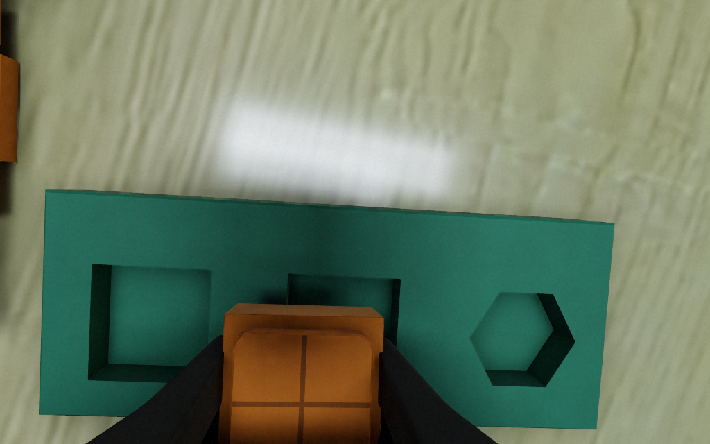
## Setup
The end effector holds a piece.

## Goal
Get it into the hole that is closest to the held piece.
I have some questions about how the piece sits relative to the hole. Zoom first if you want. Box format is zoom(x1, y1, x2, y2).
zoom(110, 64, 490, 444)
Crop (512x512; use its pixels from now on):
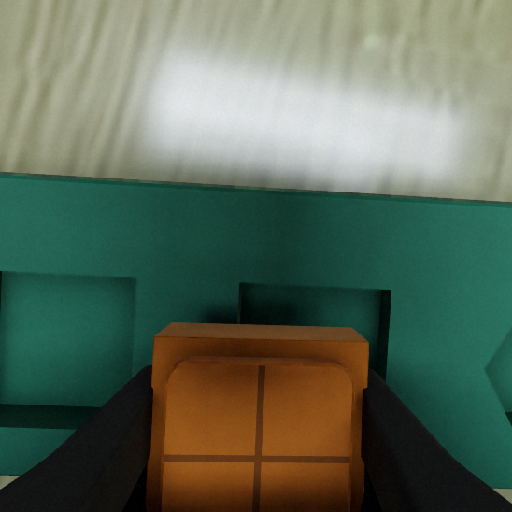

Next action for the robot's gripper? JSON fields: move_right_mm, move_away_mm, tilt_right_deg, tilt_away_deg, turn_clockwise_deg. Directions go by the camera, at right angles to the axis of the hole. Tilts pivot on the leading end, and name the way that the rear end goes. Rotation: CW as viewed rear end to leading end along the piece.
{"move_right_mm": 10.6, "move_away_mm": -1.1, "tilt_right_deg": -2, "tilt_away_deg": 6, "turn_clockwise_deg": 1}
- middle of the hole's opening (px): (311, 361)
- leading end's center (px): (258, 417)
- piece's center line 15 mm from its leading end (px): (258, 441)
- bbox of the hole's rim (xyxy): [231, 282, 391, 439]
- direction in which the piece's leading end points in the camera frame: [-0.10, 0.05, 0.99]

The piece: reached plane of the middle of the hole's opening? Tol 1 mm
no
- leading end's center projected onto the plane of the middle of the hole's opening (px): (262, 370)
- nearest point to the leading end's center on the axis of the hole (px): (319, 407)
